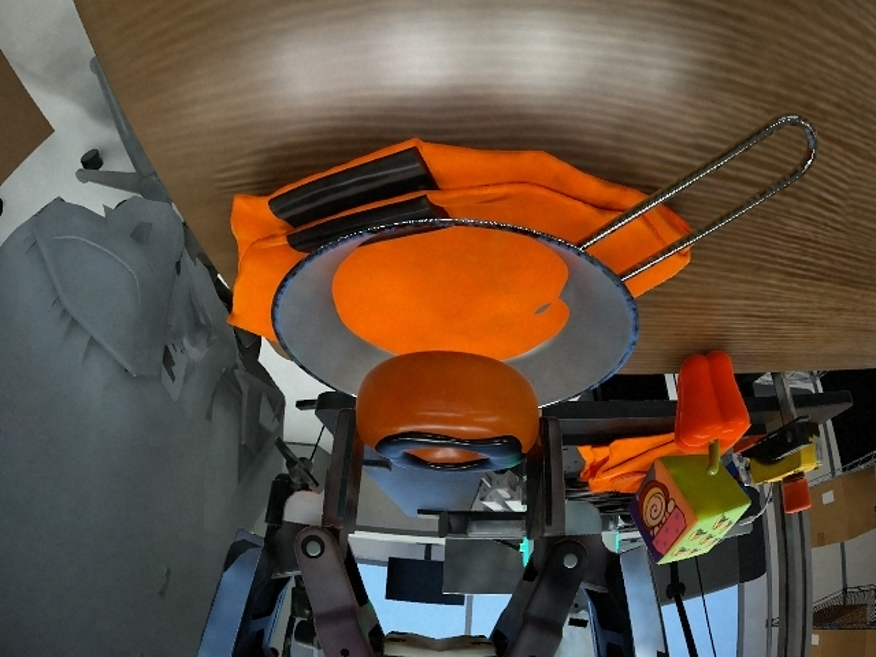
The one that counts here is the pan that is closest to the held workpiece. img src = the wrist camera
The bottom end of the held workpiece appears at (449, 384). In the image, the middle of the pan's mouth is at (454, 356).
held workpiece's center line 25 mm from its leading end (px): (446, 455)
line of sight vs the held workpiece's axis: 67 degrees
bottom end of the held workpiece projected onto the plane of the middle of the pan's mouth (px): (451, 347)
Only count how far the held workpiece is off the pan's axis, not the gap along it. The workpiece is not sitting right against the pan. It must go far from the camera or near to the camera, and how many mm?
Far from the camera, by 7 mm.
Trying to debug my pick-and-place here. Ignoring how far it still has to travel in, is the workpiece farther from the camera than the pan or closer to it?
Closer
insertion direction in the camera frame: [0.06, -0.85, 0.53]
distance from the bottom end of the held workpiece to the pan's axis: 7 mm
